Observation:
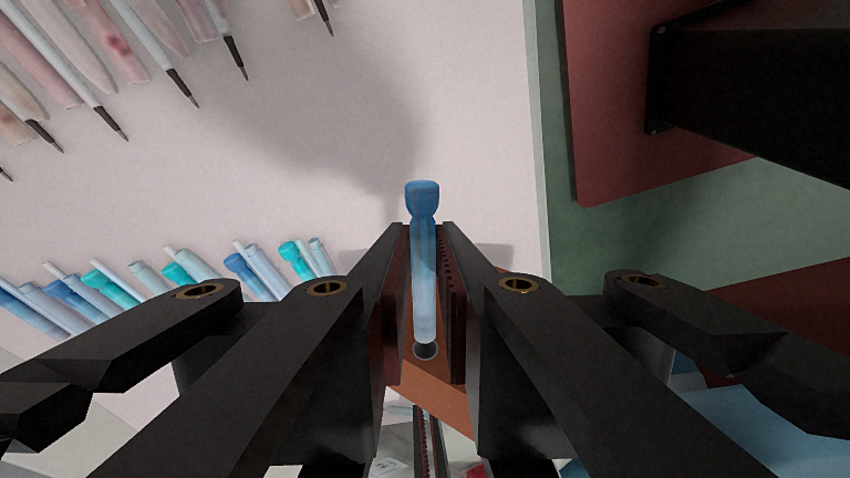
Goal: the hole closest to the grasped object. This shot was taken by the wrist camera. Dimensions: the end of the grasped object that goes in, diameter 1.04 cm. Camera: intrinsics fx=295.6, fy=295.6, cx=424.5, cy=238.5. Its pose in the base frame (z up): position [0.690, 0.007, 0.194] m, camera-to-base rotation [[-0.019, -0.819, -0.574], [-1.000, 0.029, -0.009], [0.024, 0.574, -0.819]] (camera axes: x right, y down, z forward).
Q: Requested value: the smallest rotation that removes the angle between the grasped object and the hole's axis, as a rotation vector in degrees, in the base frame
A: [0, -11, 0]
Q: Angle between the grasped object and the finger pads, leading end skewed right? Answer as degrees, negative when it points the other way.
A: 0
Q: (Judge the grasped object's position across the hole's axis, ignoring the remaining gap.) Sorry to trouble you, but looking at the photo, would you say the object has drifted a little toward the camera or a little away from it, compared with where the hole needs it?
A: toward
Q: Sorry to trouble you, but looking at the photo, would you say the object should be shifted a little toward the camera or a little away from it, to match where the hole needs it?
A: away
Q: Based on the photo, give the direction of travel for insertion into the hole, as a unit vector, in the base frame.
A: [-1.00, 0.00, 0.00]
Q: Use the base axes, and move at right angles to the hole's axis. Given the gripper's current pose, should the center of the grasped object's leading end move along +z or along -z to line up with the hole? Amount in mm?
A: -z, 3 mm
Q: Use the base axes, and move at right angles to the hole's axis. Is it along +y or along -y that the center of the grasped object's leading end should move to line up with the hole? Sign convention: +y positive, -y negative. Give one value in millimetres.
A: 0
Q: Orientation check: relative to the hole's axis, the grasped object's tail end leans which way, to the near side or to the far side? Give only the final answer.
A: far side
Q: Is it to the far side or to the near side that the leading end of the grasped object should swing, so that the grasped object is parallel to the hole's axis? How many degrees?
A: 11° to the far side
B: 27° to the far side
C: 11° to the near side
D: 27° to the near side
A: A
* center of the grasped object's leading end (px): (424, 335)
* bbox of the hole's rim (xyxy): [414, 338, 436, 358]
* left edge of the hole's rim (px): (413, 348)
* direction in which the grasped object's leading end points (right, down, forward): [0.02, 0.91, 0.40]
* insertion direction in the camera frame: [0.02, 0.82, 0.57]
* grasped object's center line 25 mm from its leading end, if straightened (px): (423, 299)
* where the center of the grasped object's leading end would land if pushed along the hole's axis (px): (425, 352)
